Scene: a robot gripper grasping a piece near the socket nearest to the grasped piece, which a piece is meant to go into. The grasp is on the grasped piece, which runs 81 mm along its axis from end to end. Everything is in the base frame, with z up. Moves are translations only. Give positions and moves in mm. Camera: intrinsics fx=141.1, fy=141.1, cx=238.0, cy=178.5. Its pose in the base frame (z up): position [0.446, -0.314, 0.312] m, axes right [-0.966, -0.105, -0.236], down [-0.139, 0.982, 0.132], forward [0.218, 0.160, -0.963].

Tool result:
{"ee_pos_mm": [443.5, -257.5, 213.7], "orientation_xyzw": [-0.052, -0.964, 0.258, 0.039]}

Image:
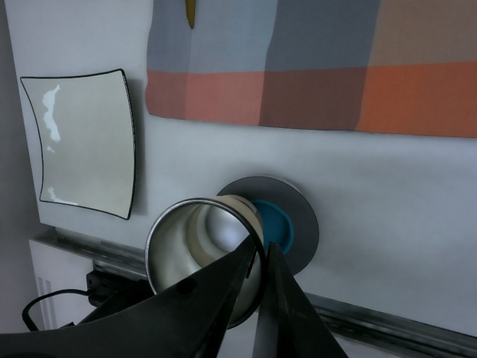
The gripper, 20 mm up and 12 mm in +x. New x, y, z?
[455.5, -257.5, 233.7]
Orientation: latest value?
[-0.052, -0.964, 0.258, 0.039]
